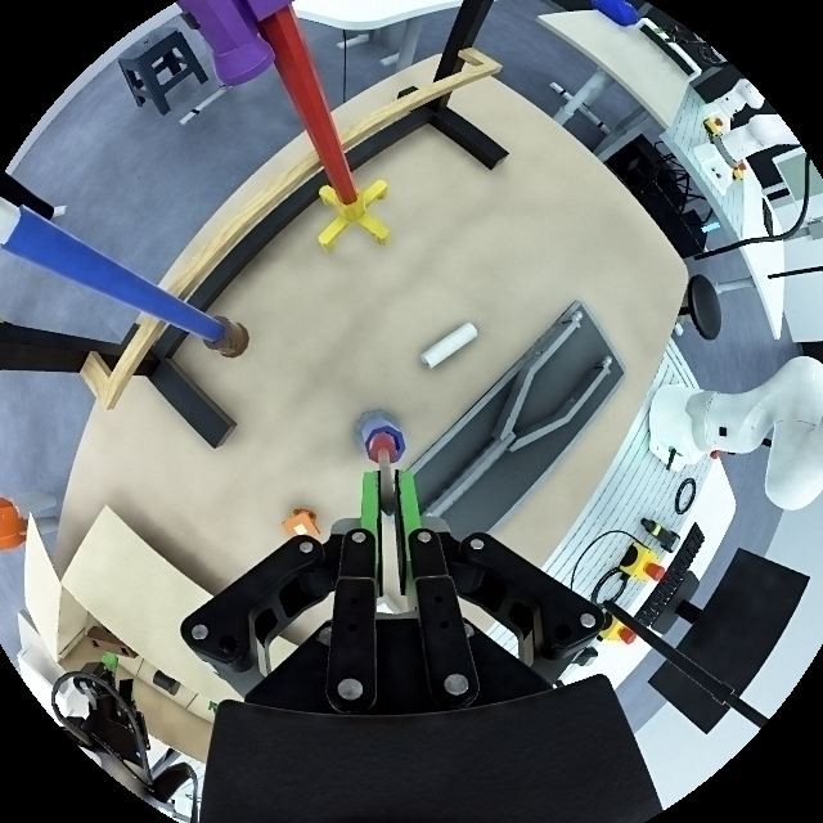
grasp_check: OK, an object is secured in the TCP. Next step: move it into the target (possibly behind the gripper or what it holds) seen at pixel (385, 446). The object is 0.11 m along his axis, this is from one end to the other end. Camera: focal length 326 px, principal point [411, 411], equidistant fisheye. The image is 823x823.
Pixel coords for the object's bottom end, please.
[382, 444]
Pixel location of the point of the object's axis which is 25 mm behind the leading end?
[383, 454]
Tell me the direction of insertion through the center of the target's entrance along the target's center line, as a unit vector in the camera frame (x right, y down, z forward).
[-0.18, -0.07, 0.98]
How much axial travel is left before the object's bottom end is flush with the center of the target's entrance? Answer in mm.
Unclear from nearly end-on: about 0 to 18 mm. A side view would settle it.
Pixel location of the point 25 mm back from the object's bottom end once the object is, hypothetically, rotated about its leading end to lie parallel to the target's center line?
[386, 450]
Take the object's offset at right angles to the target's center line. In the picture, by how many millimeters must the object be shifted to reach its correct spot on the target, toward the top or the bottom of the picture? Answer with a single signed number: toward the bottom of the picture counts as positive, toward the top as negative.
+2.5 mm
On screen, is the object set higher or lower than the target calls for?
higher
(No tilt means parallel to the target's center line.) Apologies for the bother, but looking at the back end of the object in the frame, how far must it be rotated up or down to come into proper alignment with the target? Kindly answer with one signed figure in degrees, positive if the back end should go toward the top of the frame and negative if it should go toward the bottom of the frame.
+7°
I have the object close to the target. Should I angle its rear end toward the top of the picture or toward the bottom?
Top
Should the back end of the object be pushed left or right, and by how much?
Right, 4°
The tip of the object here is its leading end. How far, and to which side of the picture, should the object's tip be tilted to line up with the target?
4° to the left
